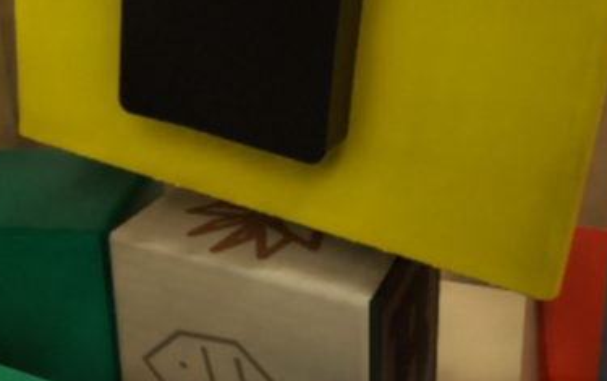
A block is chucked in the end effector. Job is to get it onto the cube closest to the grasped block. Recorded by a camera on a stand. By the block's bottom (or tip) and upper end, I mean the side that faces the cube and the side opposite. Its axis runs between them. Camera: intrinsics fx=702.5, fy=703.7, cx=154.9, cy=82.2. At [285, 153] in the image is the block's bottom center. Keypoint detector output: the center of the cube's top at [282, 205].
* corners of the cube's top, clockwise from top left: [102, 232], [229, 144], [447, 179], [371, 304]
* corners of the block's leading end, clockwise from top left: [14, 136], [148, 75], [588, 173], [555, 308]
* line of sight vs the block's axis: 66°
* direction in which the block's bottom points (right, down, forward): [0.00, 0.95, 0.33]
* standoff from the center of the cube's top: 6.6 mm
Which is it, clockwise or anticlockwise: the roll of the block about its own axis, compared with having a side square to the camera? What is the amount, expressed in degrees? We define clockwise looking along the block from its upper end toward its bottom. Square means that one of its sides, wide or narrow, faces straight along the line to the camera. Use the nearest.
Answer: 23° clockwise
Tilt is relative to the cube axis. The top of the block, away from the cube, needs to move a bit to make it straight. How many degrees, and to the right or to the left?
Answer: 4° to the left
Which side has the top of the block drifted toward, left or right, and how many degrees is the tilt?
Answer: Right, 4°
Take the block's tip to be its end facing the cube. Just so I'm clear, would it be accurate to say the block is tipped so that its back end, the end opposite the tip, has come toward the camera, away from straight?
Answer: Yes
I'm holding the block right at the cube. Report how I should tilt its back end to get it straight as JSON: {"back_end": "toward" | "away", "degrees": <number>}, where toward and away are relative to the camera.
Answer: {"back_end": "away", "degrees": 3}
